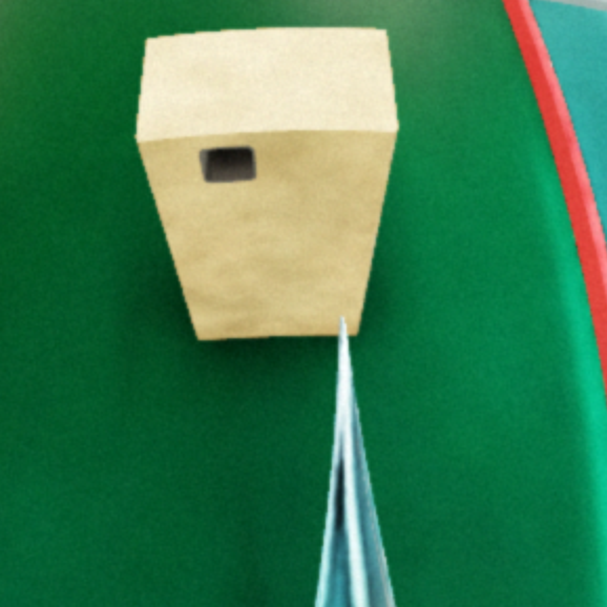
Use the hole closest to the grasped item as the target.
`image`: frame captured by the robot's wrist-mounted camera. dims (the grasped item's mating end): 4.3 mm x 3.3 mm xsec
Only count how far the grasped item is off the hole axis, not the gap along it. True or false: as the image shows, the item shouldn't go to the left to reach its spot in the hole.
False

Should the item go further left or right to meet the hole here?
left

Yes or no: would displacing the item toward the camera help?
No

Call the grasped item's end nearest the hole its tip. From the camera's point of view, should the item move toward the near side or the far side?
Toward the far side.
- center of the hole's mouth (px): x=228, y=165
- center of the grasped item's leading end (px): x=342, y=322
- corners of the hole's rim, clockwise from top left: x=200, y=150, x=251, y=147, x=254, y=179, x=206, y=182
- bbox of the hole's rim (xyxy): [200, 147, 254, 182]
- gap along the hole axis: 27.1 mm
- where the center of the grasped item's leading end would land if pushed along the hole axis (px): x=333, y=144
